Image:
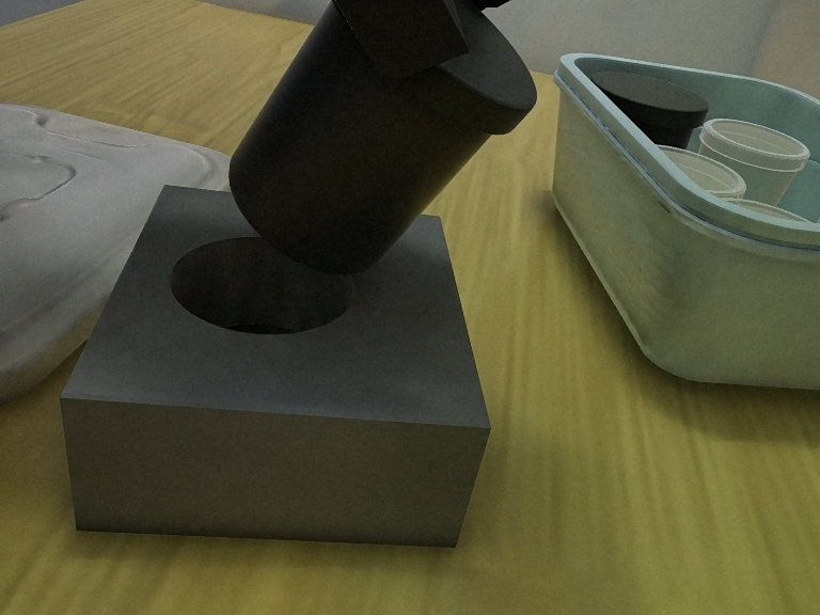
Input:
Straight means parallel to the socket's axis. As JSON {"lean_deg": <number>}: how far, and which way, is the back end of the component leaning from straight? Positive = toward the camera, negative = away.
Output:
{"lean_deg": 12}
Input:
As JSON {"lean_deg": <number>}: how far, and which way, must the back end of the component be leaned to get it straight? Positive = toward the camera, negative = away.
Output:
{"lean_deg": -12}
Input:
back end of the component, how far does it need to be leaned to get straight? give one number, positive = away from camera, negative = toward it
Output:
+12°
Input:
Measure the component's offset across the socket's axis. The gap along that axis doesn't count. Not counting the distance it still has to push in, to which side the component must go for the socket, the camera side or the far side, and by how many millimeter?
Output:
To the camera side, 14.3 mm.
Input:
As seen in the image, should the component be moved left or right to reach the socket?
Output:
Left
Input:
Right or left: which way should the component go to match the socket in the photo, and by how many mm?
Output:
Left, 11.2 mm
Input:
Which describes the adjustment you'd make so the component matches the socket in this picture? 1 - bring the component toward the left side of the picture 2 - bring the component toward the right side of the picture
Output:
1
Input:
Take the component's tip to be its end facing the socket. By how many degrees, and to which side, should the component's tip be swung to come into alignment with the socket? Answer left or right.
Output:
25 degrees, right
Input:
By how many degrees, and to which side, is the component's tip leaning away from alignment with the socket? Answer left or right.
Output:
25 degrees, left
